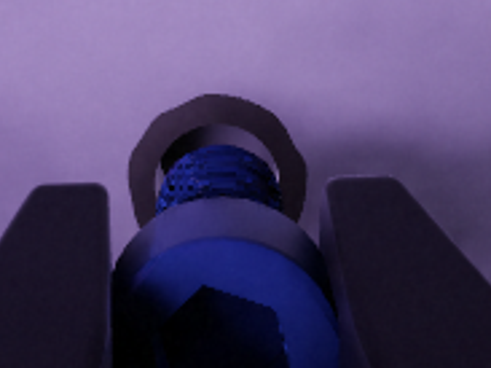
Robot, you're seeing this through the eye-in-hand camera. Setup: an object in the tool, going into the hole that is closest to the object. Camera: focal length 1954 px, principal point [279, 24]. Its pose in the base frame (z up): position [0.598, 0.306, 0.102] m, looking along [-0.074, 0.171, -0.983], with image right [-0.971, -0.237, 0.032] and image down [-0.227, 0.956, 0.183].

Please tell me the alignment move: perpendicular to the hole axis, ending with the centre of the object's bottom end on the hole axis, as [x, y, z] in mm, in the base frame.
[-0.2, 1.7, 0.0]
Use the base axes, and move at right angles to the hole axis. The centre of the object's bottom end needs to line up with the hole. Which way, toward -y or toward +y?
+y
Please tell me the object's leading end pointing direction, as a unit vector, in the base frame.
[0.00, 0.01, -1.00]
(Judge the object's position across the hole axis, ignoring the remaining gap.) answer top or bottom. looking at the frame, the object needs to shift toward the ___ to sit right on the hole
bottom
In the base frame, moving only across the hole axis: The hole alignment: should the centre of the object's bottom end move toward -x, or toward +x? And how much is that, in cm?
0.0 cm
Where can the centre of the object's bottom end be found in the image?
[220, 201]
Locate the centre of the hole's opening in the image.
[217, 184]
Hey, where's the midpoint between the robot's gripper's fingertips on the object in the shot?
[194, 252]
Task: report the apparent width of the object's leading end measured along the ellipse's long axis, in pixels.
125 px
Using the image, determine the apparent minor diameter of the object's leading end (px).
120 px
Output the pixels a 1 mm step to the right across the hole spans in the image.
14.1
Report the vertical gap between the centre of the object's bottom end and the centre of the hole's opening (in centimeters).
1.0 cm
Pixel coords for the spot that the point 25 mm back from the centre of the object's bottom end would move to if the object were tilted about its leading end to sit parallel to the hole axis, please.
[221, 330]
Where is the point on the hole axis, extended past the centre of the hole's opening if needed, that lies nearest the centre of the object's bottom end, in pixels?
[217, 226]
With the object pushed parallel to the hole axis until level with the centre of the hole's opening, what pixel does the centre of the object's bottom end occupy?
[219, 161]
